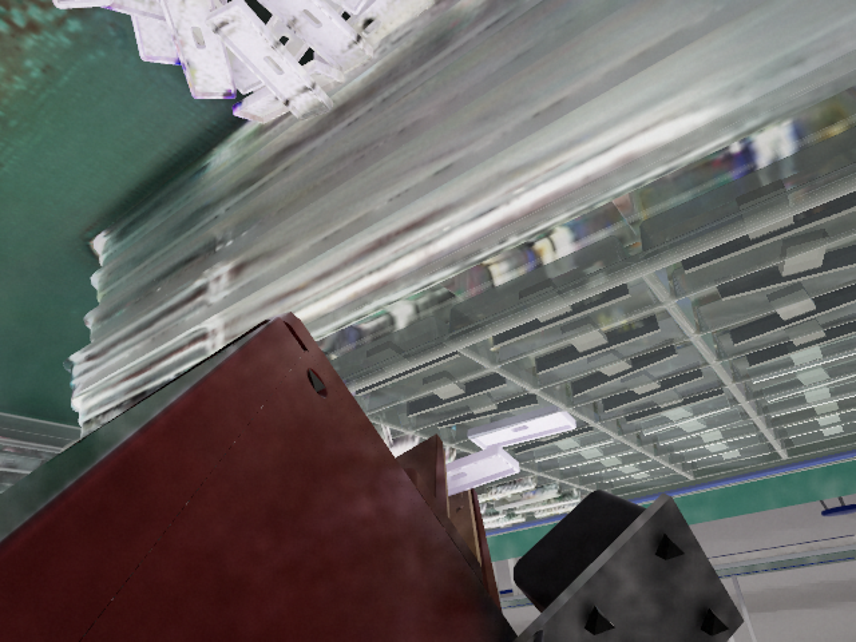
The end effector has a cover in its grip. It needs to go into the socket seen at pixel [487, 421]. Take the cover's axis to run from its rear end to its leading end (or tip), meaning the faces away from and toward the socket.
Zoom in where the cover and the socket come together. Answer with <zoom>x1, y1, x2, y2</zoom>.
<zoom>250, 242, 650, 642</zoom>
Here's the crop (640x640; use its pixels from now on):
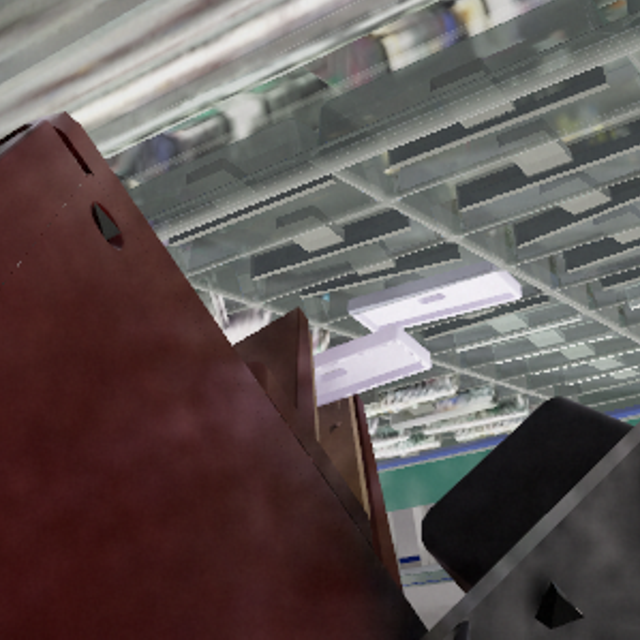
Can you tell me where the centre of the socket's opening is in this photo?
(379, 286)
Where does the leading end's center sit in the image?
(331, 367)
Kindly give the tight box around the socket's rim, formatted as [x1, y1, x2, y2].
[262, 241, 499, 323]
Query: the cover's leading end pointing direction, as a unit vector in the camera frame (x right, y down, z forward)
[0.03, -0.71, 0.71]
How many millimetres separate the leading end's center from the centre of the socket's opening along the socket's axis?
14.4 mm
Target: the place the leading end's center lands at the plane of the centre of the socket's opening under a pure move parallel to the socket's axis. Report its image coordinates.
(321, 293)
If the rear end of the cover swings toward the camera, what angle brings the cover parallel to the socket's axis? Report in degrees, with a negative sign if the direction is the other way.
-16.9
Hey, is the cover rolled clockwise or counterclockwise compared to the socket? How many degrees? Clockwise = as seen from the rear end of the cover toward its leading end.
counterclockwise, 0.9°
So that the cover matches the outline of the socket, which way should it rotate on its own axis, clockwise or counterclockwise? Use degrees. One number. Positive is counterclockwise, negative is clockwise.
-0.9
